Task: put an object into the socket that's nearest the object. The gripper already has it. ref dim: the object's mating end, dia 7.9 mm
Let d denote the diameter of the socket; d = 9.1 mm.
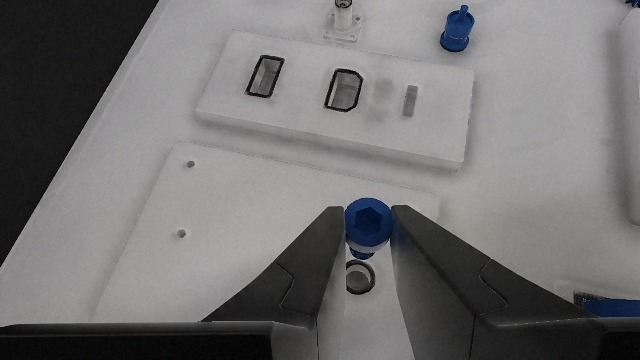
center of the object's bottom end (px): (362, 247)
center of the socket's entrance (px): (357, 276)
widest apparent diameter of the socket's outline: 26 px
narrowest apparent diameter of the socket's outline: 25 px
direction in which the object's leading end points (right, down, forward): [0.04, 0.37, 0.93]
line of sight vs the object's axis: 13 degrees

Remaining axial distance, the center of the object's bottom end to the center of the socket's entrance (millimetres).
Can't tell exactly from nearly end-on: about 22 to 39 mm. A look from the side would help.
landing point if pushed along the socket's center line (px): (358, 272)

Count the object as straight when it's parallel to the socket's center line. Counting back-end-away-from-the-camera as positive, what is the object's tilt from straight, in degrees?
-6 degrees

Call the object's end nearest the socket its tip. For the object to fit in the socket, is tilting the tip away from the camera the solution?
No

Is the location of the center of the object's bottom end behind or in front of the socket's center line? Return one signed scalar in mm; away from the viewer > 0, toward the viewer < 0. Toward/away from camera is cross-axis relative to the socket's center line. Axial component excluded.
+1.7
